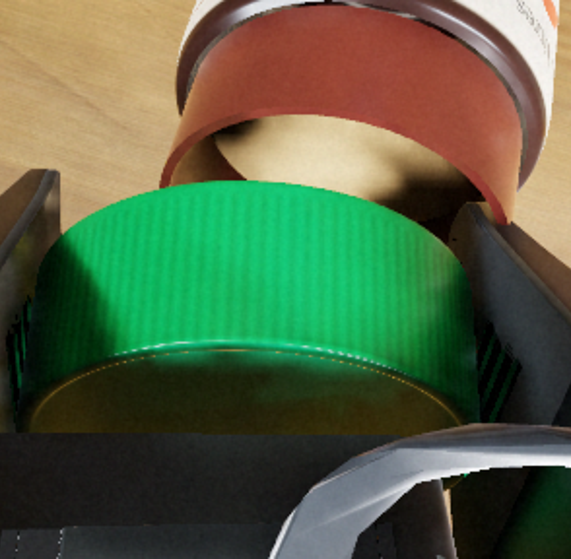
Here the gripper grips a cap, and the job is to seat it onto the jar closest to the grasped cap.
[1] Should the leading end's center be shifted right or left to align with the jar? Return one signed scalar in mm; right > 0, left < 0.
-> +9
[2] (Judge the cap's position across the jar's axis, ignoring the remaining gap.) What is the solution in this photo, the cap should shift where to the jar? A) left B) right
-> B
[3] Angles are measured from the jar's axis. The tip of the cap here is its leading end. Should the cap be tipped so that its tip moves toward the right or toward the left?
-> Its tip should move toward the right.
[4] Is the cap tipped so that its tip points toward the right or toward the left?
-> Its tip points toward the left.
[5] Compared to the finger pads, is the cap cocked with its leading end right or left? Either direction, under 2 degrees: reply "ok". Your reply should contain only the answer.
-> ok
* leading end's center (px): [253, 311]
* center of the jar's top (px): [329, 230]
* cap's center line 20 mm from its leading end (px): [249, 428]
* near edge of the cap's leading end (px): [279, 180]
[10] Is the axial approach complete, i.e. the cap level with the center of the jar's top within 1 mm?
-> no
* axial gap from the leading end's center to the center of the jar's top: 19 mm
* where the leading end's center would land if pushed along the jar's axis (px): [278, 218]
